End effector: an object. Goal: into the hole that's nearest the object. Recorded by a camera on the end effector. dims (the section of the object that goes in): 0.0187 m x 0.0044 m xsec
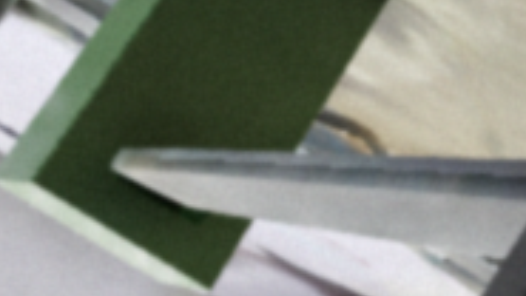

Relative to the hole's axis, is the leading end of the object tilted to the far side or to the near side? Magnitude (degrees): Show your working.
Leading end at (157, 178)
50 mm back along its center line: (232, 186)
If it were straight, that would be at (263, 184)
The difference has a component of 29.6 px to the near side
At about 5.9 px/mm, that's 29.6 / 5.9 = 5.0 mm
Its back end leans asin(5.0 / 50) = 6° that way, so its leading end points to the far side
Final answer: far side, 6°
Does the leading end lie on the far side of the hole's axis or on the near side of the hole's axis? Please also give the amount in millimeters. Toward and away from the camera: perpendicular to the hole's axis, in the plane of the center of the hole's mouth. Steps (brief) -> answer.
Leading end at (157, 178), hole at (166, 188)
Gap along the axis ≈ 6.6 mm
Pushed straight in, it lands at (145, 177)
Its miss has a component of 21.9 px to the near side
Scale that way ≈ 5.12 px/mm
Offset = 21.9 / 5.12 = 4.3 mm
Final answer: near side, 4.3 mm
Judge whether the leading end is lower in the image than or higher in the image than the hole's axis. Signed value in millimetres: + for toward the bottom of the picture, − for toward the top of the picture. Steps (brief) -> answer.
Leading end at (157, 178), hole at (166, 188)
Gap along the axis ≈ 6.6 mm
Pushed straight in, it lands at (145, 177)
Its miss has a component of 9.1 px toward the top of the picture
Scale that way ≈ 5.32 px/mm
Offset = 9.1 / 5.32 = 1.7 mm
Final answer: -1.7
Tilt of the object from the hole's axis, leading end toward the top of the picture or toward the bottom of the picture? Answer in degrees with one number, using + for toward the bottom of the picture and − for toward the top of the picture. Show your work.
Leading end at (157, 178)
50 mm back along its center line: (232, 186)
If it were straight, that would be at (263, 184)
The difference has a component of 3.9 px toward the bottom of the picture
At about 6.35 px/mm, that's 3.9 / 6.35 = 0.6 mm
Its back end leans asin(0.6 / 50) = 1° that way, so its leading end points toward the top of the picture
Final answer: -1
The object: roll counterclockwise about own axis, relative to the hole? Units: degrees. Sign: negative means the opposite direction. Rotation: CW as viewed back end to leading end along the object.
5
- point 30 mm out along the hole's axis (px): (224, 192)
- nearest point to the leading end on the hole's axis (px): (178, 189)
